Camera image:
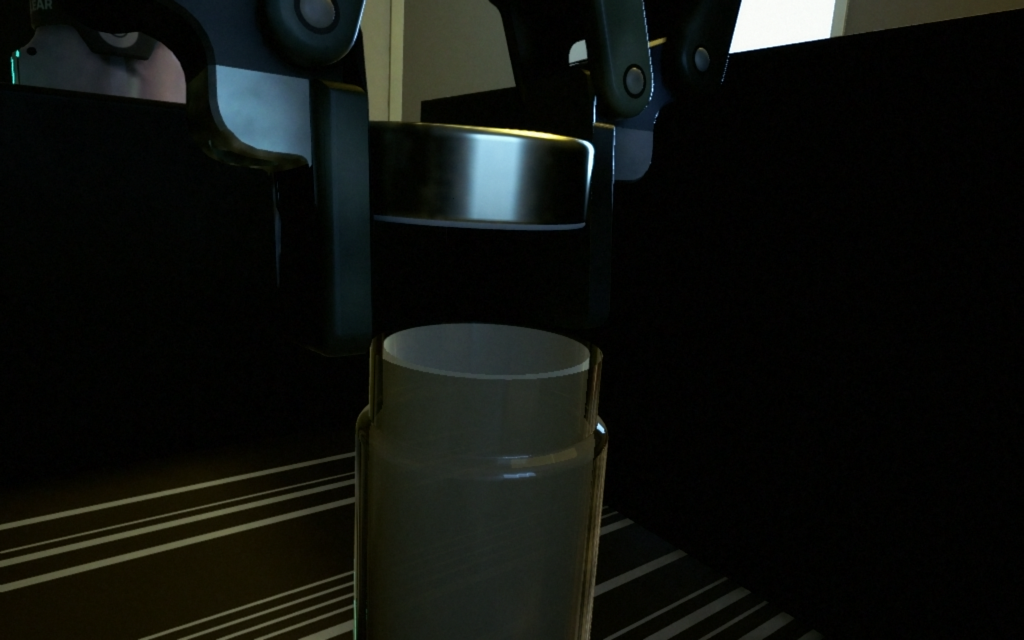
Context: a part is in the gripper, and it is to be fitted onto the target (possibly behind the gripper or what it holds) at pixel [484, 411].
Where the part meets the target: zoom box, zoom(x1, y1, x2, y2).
zoom(150, 10, 770, 630)
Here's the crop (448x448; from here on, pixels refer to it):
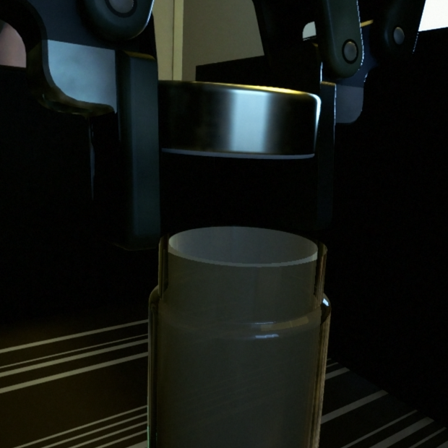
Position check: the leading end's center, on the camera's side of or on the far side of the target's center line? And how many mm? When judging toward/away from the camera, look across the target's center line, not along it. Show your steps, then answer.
Leading end at (222, 149), target at (241, 290)
Gap along the axis ≈ 33.4 mm
Pushed straight on, it lands at (216, 282)
Its miss has a component of 6.4 px away from the camera
Scale that way ≈ 1.36 px/mm
Offset = 6.4 / 1.36 = 4.7 mm
Answer: far side, 4.7 mm
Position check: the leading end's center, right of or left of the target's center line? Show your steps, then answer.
Leading end at (222, 149), target at (241, 290)
Gap along the axis ≈ 33.4 mm
Pushed straight on, it lands at (216, 282)
Its miss has a component of 25.0 px left
Scale that way ≈ 4.03 px/mm
Offset = 25.0 / 4.03 = 6.2 mm
Answer: left
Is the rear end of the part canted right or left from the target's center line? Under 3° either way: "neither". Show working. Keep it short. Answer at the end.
Leading end at (222, 149)
10 mm back along its center line: (224, 106)
If it were straight, that would be at (223, 106)
The difference has a component of 0.3 px right
At about 4.29 px/mm, that's 0.3 / 4.29 = 0.1 mm
Its rear end leans asin(0.1 / 10) = 1° that way, so its leading end points left
Answer: neither
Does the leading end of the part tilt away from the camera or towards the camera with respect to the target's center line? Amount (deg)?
away, 1°
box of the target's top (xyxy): [151, 264, 329, 326]
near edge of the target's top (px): (242, 327)
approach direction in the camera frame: [-0.06, 0.98, 0.20]
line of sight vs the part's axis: 86°
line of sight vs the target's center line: 70°
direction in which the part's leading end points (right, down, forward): [-0.07, 0.97, 0.22]
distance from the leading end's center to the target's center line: 7.8 mm
